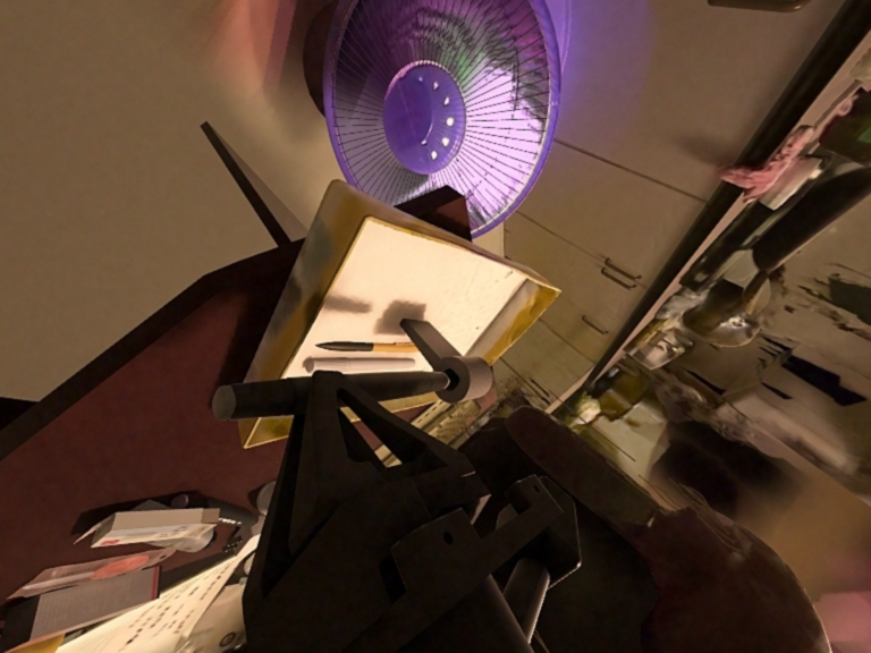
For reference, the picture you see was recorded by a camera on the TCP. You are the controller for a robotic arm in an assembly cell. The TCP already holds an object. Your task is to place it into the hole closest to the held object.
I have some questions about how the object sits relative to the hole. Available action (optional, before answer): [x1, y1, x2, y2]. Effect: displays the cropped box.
[380, 330, 500, 450]
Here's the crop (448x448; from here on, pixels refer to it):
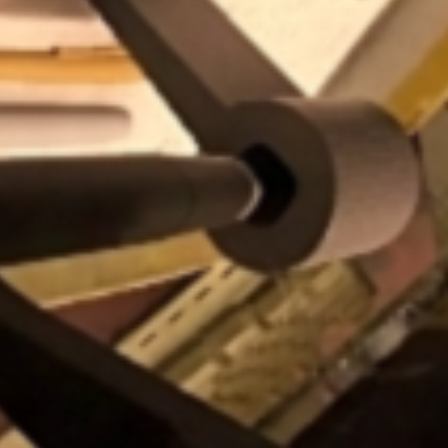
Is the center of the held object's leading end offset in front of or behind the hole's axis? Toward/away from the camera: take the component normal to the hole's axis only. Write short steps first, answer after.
Leading end at [236, 189], hole at [260, 185]
Gap along the axis ≈ 18.2 mm
Pushed straight in, it lands at [283, 183]
Its miss has a component of 23.2 px toward the viewer
Scale that way ≈ 3.83 px/mm
Offset = 23.2 / 3.83 = 6.1 mm
Final answer: in front
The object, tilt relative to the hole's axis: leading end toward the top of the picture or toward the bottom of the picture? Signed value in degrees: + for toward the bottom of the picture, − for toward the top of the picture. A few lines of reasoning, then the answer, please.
Leading end at [236, 189]
50 mm back along its center line: [69, 206]
If it were straight, that would be at [69, 212]
The difference has a component of 6.2 px toward the top of the picture
At about 6.02 px/mm, that's 6.2 / 6.02 = 1.0 mm
Its rear end leans asin(1.0 / 50) = 1° that way, so its leading end points toward the bottom of the picture
Final answer: 1
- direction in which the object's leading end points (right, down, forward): [0.59, 0.09, 0.80]
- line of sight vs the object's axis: 35°
